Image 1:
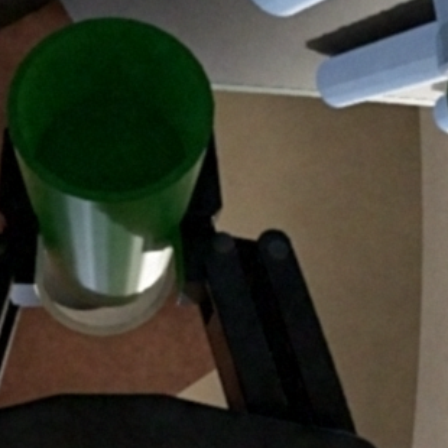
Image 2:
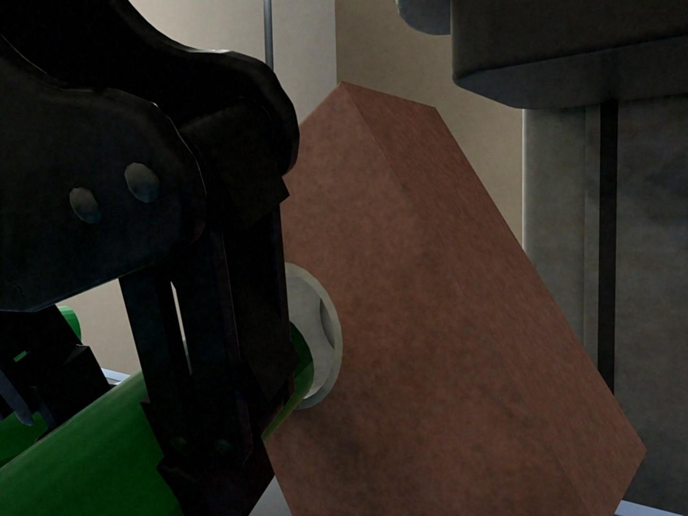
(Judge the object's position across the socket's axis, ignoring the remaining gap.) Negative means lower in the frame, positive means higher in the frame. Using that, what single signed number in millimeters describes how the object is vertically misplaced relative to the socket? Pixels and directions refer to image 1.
+3.5 mm
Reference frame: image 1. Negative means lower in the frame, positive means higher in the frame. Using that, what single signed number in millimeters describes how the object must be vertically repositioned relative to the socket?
-3.5 mm
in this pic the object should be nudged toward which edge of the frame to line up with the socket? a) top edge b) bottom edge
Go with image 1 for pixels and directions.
b
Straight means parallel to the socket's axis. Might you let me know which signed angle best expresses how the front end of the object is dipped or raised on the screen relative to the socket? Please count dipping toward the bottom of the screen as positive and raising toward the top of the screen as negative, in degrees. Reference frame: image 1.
+16°
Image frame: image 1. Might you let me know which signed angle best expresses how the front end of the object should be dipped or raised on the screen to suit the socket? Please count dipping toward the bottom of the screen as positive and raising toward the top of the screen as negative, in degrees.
-16°
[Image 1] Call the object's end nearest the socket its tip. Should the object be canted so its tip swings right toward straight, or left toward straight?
Left
